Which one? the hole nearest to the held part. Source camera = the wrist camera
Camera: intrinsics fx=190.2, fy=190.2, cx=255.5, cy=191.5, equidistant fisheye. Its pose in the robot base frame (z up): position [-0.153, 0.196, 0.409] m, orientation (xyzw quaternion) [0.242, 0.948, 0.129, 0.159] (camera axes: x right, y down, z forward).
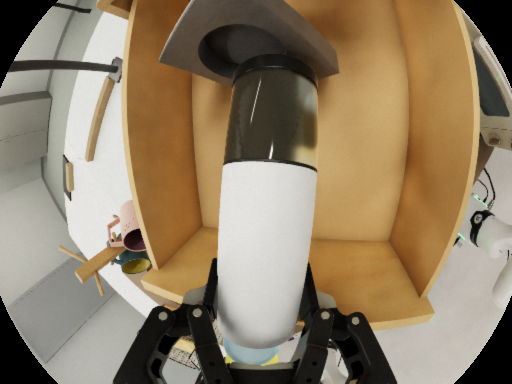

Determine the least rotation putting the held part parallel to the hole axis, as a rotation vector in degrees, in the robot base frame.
[0, 0, 0]

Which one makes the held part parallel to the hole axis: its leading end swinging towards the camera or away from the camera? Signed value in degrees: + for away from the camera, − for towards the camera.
0

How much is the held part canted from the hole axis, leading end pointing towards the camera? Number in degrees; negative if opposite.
0

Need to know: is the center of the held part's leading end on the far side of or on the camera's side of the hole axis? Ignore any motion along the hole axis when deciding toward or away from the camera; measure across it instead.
far side

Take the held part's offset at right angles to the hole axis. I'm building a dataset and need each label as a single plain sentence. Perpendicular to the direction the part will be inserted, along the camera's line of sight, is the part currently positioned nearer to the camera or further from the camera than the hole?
It is positioned further from the camera.

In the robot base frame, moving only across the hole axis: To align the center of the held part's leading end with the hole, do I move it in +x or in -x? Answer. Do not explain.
+x

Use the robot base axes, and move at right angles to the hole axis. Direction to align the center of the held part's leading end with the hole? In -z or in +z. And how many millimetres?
+z, 17.6 mm

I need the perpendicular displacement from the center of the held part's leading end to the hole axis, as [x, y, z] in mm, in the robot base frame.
[15.0, -17.1, 17.6]

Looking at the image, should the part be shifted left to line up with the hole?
Yes

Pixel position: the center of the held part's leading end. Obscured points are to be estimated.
(275, 80)

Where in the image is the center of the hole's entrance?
(241, 56)

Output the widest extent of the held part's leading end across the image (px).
84 px

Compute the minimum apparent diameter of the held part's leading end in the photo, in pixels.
47 px

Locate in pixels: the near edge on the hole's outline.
(240, 24)

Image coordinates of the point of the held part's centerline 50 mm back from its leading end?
(271, 143)

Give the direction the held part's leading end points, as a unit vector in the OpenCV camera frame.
[0.08, -1.00, 0.03]

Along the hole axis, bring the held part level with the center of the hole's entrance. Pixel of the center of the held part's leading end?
(276, 70)
